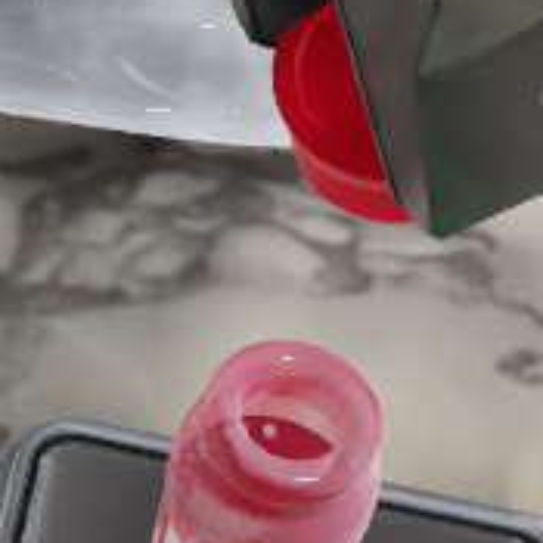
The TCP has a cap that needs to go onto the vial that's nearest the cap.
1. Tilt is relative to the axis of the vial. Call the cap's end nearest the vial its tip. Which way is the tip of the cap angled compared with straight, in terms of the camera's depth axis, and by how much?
Away from the camera, 10.3°
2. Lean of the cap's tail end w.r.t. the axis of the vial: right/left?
left
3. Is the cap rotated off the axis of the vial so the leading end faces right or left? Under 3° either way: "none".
right
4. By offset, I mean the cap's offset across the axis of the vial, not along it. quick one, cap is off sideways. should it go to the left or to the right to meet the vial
to the left
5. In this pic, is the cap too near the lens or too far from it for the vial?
Too far
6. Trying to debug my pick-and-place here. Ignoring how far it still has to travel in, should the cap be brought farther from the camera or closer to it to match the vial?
Closer
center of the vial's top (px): [293, 410]
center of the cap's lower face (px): [397, 131]
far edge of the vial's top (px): [317, 339]
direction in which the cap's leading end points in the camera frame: [0.12, 0.43, 0.90]
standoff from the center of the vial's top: 35.3 mm
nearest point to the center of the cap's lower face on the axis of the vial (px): [373, 163]
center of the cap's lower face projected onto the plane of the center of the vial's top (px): [315, 381]
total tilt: 13.7°
